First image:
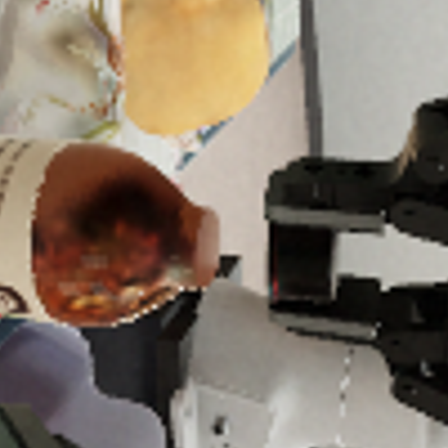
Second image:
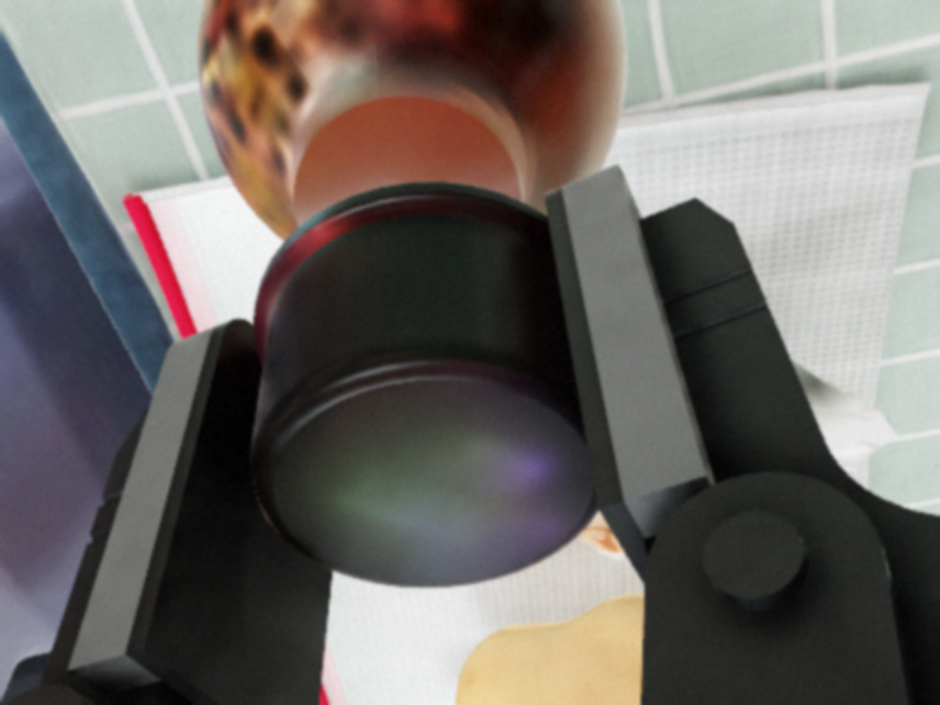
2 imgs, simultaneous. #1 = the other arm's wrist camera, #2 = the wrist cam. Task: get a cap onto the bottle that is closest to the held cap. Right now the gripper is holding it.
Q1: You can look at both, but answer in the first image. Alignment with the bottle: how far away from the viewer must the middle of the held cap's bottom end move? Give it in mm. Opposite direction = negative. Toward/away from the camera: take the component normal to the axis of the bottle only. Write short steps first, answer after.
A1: The first image: leading end at [273, 247], bottle at [208, 248]
The second image: leading end at [429, 325], bottle at [407, 206]
Let g be the gap along the axis, d the offset away from the first image's camera, and s the offset downward in the first image
s ≈ -2.9 mm
In the first image it looks 21.3 mm out along the axis: 0.95 g + 0.32 d = 21.3
In the second image it looks 11.4 mm out along the axis: 0.46 g + 0.88 d - 0.12 s = 11.4
Solving: g = 22.1 mm, d = 1.0 mm
Answer: -1.0

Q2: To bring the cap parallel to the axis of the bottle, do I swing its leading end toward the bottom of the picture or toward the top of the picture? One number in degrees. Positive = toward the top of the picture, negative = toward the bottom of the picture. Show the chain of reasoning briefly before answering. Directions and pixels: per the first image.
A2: Leading end at [273, 247]
20 mm back along its center line: [334, 252]
If it were straight, that would be at [332, 255]
The difference has a component of 3.4 px toward the top of the picture
At about 3.26 px/mm, that's 3.4 / 3.26 = 1.0 mm
Its rear end leans asin(1.0 / 20) = 3° that way, so its leading end points toward the bottom of the picture
Answer: 3

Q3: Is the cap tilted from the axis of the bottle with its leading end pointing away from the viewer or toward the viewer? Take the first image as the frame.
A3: toward

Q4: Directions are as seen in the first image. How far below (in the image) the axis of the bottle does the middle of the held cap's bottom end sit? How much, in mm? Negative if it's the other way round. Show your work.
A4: Leading end at [273, 247], bottle at [208, 248]
Gap along the axis ≈ 22.0 mm
Pushed straight on, it lands at [210, 239]
Its miss has a component of 8.8 px toward the top of the picture
Scale that way ≈ 3.09 px/mm
Offset = 8.8 / 3.09 = 2.8 mm
Answer: -2.8

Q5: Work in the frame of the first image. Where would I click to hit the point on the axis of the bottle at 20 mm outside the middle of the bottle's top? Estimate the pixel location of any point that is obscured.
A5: [265, 256]

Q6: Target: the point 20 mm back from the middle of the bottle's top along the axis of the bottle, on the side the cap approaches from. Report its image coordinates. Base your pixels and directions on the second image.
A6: [403, 299]

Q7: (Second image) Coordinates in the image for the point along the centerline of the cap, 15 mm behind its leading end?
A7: [433, 439]

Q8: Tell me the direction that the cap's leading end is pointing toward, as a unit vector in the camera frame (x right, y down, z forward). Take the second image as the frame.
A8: [-0.05, -0.68, 0.73]

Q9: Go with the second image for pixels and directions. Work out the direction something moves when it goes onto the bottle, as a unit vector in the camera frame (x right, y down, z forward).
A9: [-0.03, -0.58, 0.81]

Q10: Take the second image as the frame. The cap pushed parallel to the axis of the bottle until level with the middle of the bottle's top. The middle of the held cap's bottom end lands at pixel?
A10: [430, 219]
